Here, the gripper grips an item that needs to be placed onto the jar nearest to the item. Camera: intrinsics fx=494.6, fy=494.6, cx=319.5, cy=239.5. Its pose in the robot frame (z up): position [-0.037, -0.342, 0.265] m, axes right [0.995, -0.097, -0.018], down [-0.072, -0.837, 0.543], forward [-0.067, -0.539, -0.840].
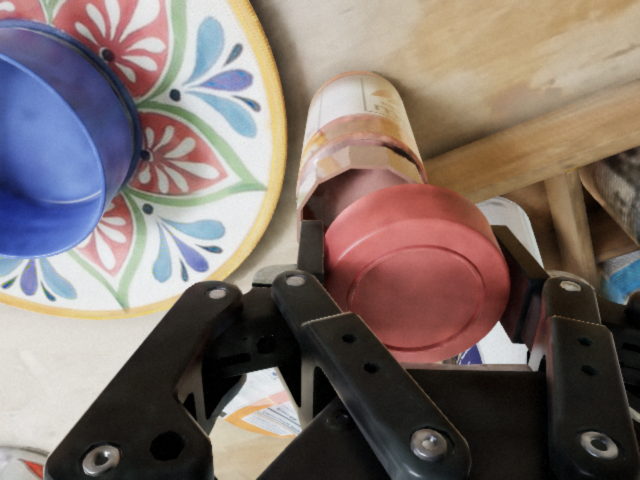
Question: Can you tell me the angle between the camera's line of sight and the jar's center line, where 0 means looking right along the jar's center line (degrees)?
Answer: 32°
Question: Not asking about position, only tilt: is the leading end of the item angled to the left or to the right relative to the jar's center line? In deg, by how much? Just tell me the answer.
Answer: Left, 1°
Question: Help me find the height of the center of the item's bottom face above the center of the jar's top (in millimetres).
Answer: 20.1 mm
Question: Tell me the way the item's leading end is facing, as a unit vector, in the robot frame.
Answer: [-0.02, 0.01, -1.00]
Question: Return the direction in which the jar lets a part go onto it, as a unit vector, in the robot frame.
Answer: [0.00, 0.00, -1.00]
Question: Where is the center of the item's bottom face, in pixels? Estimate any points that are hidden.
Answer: (405, 262)
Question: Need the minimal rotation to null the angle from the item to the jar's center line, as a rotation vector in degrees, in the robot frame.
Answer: [0, -1, 0]
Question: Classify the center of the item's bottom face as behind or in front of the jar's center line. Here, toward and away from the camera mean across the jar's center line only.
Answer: Behind
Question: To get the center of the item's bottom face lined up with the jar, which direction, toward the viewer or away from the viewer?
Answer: Toward
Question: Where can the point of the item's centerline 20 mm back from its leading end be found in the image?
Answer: (415, 302)
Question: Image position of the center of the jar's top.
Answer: (364, 227)
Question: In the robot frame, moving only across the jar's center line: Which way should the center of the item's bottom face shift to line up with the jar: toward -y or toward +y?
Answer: +y
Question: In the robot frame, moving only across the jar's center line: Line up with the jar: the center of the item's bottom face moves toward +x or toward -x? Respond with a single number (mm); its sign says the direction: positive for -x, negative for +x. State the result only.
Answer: +11.8
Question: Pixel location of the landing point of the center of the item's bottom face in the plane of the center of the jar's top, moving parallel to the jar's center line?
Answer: (398, 229)
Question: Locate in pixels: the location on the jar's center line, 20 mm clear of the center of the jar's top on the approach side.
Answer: (368, 260)
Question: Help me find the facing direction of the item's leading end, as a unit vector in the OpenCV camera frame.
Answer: [0.00, -0.55, 0.84]
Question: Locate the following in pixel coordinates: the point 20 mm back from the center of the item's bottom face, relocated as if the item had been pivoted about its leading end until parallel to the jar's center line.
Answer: (414, 302)
